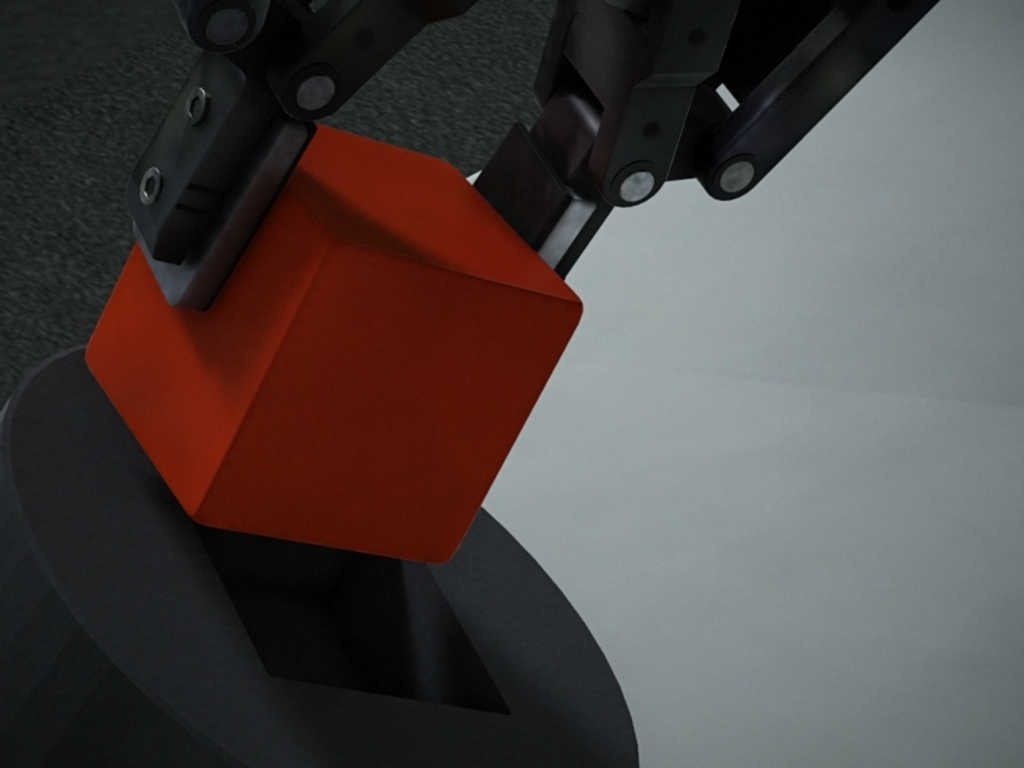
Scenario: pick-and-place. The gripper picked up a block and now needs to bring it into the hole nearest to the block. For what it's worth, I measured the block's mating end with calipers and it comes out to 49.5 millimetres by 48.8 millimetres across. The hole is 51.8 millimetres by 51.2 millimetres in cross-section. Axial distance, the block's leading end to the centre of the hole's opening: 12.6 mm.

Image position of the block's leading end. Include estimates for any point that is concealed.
(263, 463)
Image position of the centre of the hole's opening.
(336, 586)
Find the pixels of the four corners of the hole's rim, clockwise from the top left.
(158, 455), (394, 507), (513, 715), (268, 676)
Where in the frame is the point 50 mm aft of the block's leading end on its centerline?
(398, 199)
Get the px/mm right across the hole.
6.0
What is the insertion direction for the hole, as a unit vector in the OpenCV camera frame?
[-0.56, 0.74, 0.38]
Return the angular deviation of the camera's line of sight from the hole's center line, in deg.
62°
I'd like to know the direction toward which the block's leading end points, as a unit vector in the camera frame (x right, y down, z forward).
[-0.45, 0.83, 0.32]
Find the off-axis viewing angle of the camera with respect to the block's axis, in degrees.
67°
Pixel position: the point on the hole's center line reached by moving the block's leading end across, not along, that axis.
(377, 531)
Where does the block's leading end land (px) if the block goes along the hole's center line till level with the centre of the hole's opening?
(223, 519)
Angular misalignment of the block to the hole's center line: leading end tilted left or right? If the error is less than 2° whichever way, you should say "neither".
Right
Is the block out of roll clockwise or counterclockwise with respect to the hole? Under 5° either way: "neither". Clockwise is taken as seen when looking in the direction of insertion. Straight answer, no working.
neither
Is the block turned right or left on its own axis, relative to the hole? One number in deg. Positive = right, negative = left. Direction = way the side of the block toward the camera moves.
-2
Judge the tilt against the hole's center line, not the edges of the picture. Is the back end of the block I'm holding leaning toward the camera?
No.
